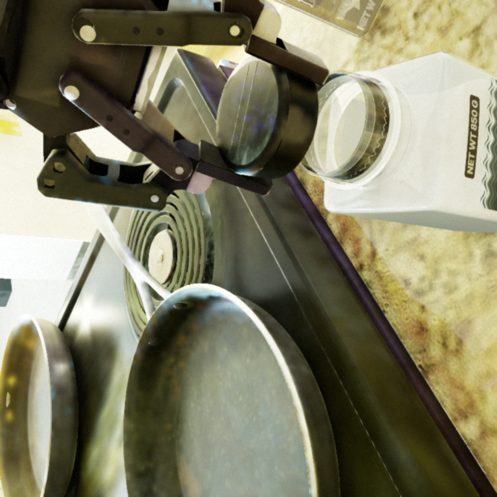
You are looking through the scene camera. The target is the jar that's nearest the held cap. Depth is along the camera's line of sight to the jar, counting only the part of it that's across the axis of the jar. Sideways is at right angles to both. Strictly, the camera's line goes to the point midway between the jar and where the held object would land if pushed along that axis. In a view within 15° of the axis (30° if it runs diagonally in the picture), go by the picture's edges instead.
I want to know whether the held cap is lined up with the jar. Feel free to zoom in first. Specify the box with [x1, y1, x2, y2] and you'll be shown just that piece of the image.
[220, 40, 410, 230]
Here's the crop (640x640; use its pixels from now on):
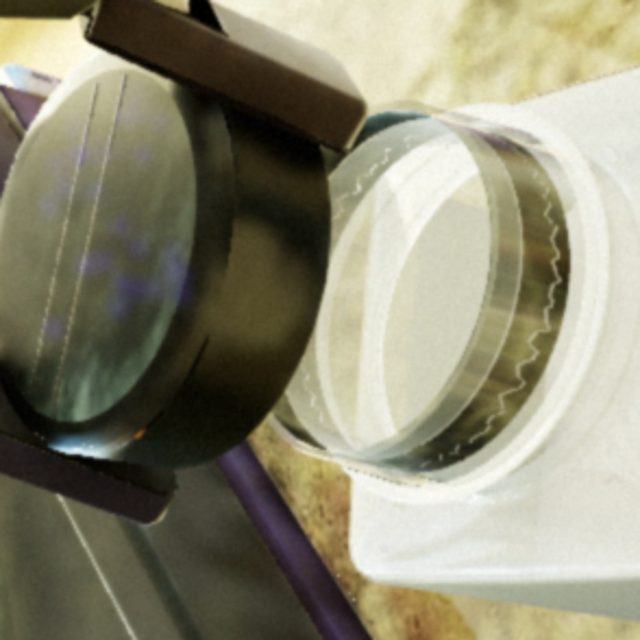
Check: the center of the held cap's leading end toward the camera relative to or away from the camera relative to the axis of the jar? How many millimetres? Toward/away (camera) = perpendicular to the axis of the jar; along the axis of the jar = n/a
Away, 20 mm
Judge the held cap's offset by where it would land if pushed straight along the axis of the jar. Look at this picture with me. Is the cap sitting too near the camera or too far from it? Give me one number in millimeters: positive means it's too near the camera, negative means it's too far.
-20 mm
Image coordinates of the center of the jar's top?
(360, 283)
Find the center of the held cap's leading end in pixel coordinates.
(201, 274)
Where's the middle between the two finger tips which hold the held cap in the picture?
(268, 311)
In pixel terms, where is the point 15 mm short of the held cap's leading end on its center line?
(115, 254)
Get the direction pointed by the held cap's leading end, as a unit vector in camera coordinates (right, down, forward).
[0.82, 0.05, 0.57]
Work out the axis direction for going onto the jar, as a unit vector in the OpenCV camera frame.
[0.80, 0.06, 0.59]
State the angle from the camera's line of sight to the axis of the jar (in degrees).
48°
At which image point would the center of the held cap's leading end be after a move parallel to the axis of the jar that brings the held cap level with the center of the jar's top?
(263, 291)
